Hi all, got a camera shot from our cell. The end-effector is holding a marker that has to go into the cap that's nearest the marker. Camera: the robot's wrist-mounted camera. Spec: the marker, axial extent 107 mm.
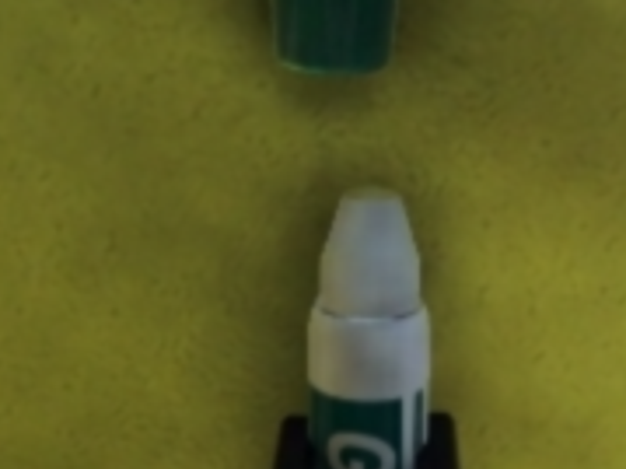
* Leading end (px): [371, 193]
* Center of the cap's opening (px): [332, 59]
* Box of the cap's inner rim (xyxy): [279, 46, 386, 74]
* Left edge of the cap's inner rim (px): [279, 57]
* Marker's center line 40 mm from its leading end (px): [367, 452]
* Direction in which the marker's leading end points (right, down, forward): [0.02, -0.98, -0.21]
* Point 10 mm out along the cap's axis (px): [330, 128]
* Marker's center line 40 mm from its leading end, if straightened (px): [360, 437]
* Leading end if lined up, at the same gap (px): [329, 192]
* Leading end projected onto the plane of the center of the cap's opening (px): [376, 60]

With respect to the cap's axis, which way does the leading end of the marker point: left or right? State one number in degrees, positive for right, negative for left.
-1

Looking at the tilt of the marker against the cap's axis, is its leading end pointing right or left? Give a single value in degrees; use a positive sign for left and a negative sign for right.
1

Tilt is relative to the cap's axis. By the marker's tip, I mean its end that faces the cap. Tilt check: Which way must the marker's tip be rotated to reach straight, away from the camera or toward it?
The tip must be rotated 6° toward the camera.
